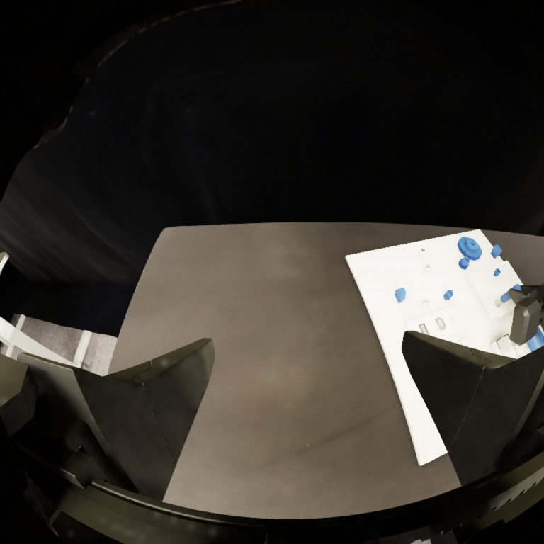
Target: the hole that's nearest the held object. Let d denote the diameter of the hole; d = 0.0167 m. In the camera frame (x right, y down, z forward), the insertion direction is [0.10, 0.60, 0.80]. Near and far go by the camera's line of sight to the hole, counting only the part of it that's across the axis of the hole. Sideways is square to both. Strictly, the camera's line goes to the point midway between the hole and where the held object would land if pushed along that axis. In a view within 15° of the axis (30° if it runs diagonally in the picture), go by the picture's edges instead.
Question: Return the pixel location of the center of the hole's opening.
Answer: (497, 303)
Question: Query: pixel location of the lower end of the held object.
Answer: (503, 299)
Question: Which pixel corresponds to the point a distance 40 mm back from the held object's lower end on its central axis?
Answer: (515, 290)
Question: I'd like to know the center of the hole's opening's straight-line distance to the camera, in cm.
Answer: 55.5 cm
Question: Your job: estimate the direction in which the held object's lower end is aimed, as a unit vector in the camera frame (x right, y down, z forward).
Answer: [0.14, 0.48, 0.87]
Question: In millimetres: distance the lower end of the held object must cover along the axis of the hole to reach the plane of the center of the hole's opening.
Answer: Unclear at this size: about 0 to 34 mm. A closer look would settle it.
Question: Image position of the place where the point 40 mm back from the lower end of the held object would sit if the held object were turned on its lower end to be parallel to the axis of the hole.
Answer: (515, 287)
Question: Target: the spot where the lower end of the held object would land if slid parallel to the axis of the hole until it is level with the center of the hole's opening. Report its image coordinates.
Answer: (497, 304)
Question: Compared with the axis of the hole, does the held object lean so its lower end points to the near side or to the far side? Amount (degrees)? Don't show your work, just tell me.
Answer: far side, 5°
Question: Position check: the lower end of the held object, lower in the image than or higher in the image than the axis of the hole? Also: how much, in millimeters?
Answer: lower, 2 mm
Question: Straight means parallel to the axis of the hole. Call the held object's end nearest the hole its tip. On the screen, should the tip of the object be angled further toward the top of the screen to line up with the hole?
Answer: No
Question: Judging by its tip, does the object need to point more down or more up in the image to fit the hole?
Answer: down
